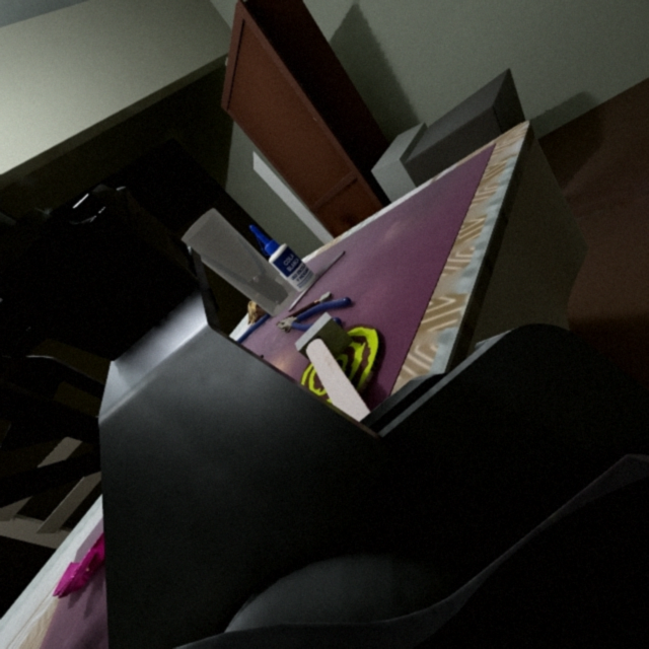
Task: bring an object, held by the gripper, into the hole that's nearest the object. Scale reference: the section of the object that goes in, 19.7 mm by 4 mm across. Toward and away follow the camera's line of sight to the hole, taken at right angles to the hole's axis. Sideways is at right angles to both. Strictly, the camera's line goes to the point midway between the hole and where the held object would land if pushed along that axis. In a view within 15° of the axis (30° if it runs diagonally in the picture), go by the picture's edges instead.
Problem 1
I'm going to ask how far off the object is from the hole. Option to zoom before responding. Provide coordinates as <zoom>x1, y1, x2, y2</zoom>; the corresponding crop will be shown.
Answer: <zoom>260, 310, 370, 420</zoom>
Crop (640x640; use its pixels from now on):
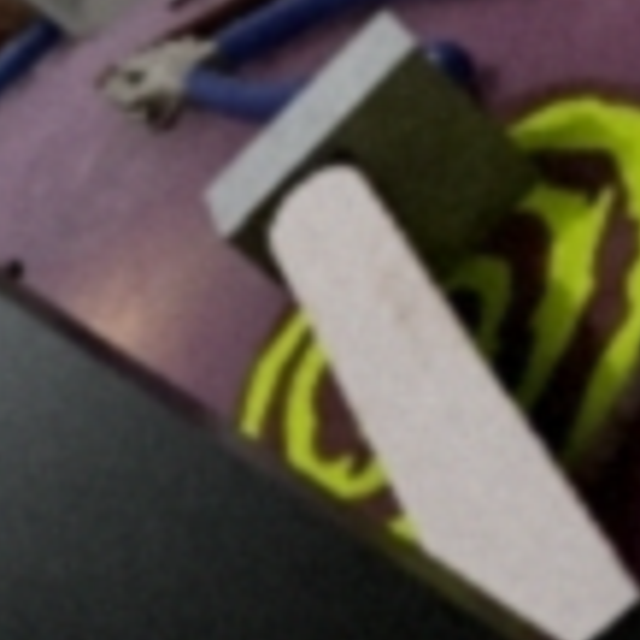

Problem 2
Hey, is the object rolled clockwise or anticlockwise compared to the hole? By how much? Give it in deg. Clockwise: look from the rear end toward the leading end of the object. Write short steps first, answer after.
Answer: Across its leading end, its midline runs from (283,211) to (329,171)
Matched to the hole, that would run from (285,212) to (328,170)
So it's rolled about 5° clockwise
So: 5° clockwise

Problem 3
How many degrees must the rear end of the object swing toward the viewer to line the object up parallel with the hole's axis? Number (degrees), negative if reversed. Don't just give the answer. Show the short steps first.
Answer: If it were straight, the object would be seen about 26° from end-on
It's seen about 33° from end-on
Its rear end leans 33 - 26 = 7° away from the viewer, so its leading end points toward the viewer
So: 7

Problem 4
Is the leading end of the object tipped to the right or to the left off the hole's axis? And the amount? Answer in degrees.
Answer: 0°

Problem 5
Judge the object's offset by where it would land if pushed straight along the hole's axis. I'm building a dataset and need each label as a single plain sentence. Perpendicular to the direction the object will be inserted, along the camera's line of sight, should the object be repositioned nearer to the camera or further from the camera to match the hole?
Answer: It should be repositioned further from the camera.

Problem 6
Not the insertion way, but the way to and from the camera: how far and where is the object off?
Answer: 2.3 mm too close to the camera

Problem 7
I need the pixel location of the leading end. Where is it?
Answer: (306,191)

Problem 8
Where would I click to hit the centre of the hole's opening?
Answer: (310,196)

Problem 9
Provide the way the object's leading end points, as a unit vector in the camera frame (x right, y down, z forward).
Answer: [-0.32, -0.41, 0.86]

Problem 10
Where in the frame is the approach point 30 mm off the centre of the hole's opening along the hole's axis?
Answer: (352,268)

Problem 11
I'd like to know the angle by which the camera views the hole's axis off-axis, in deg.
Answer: 26

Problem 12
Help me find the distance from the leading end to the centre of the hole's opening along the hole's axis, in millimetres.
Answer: 2.3

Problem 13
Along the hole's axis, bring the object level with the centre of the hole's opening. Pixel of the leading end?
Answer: (303,186)

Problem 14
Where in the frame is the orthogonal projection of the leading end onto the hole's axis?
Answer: (313,201)
